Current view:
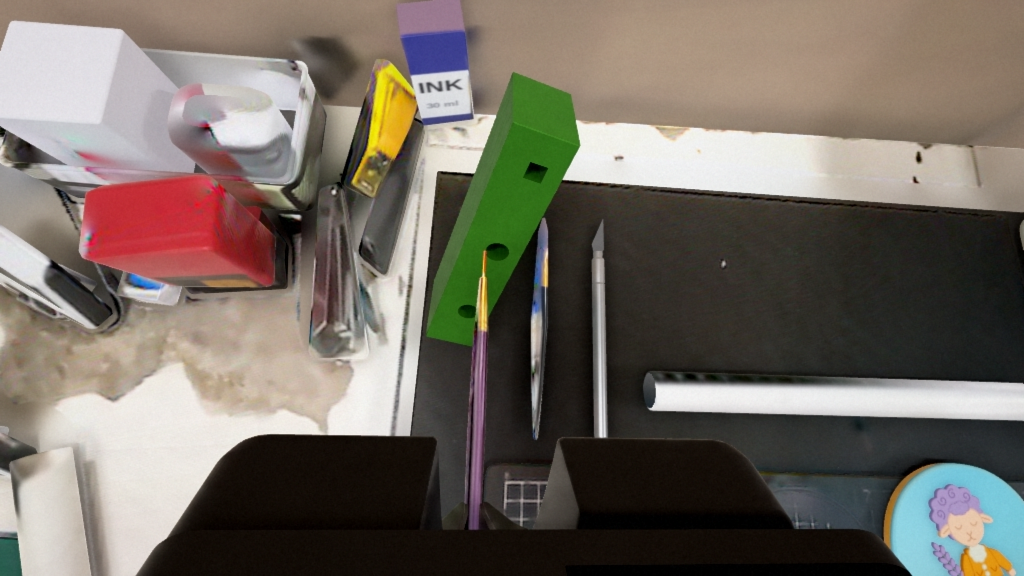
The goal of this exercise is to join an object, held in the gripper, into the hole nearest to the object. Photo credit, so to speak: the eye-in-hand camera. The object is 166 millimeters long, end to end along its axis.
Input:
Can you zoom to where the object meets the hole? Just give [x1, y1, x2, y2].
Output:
[400, 150, 550, 300]
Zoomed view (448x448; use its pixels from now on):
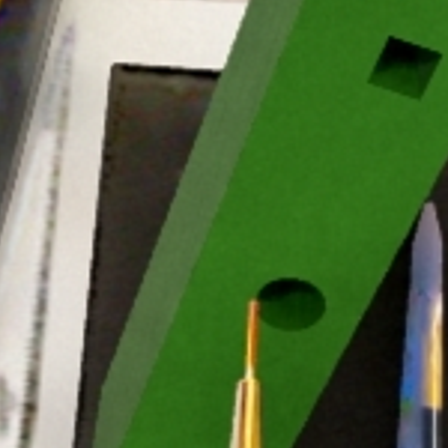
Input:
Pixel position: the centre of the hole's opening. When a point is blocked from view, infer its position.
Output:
(290, 304)
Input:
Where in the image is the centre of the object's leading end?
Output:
(253, 302)
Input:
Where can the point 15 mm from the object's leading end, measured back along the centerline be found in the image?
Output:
(249, 395)
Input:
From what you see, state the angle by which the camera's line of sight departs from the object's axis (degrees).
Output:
56
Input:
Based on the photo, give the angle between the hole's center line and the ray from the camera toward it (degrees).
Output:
42
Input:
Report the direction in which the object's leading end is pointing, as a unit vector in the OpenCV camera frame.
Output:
[0.01, -0.87, 0.49]
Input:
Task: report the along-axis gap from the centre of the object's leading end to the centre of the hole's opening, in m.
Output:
0.0115
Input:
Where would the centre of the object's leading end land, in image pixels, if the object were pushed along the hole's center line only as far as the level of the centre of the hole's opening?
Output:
(256, 249)
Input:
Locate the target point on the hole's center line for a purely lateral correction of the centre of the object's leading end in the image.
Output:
(288, 358)
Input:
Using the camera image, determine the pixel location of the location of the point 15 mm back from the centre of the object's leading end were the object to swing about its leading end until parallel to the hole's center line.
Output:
(249, 379)
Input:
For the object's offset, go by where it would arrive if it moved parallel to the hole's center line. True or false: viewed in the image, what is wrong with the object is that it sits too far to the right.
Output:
False
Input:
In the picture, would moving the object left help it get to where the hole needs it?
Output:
No
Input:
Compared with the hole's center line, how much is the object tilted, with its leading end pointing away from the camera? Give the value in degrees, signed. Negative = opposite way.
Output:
-14
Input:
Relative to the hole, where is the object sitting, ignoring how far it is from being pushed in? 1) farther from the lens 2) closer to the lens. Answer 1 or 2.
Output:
2
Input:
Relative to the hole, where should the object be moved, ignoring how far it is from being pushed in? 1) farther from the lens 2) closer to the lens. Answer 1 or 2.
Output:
1
